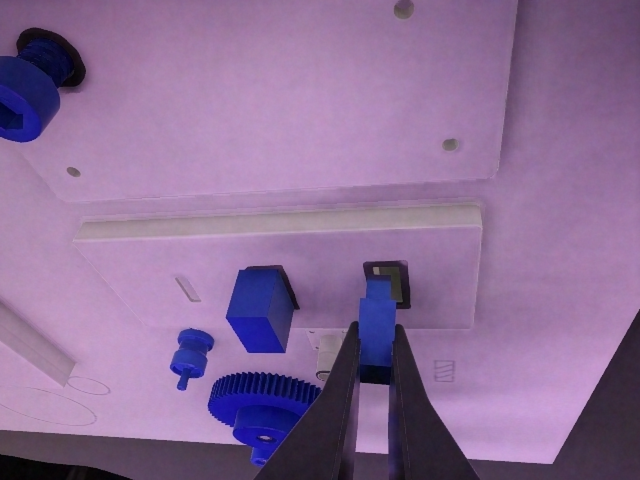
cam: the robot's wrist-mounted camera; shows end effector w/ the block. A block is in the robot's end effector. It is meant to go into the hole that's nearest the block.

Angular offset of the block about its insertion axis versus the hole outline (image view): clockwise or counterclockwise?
clockwise

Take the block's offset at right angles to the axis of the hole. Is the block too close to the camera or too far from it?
Too far

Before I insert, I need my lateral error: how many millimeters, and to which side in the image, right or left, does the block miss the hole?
2.8 mm, left

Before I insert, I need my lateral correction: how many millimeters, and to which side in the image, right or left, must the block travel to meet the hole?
2.8 mm, right

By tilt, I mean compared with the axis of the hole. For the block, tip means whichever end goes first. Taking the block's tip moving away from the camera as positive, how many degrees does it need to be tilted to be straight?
-4°
